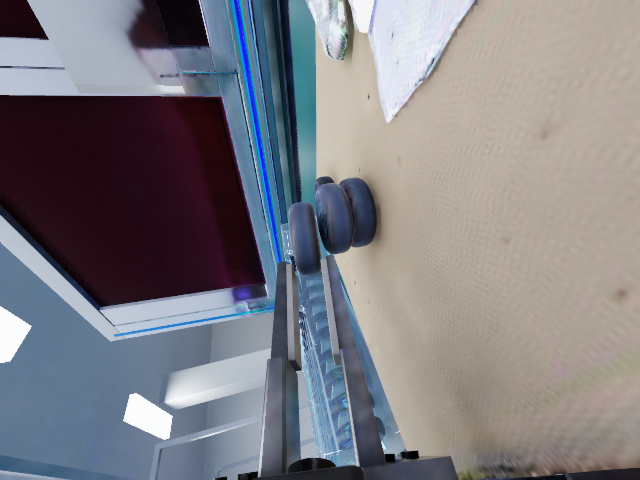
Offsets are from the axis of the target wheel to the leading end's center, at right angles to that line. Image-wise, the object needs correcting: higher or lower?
Higher
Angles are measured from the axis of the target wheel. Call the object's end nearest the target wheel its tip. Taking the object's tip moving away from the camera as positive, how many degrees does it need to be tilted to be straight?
10°
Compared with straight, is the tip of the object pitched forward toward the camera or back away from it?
The tip is pitched forward toward the camera.
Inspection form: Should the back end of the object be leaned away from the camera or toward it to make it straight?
The back end should be leaned 10° toward the camera.
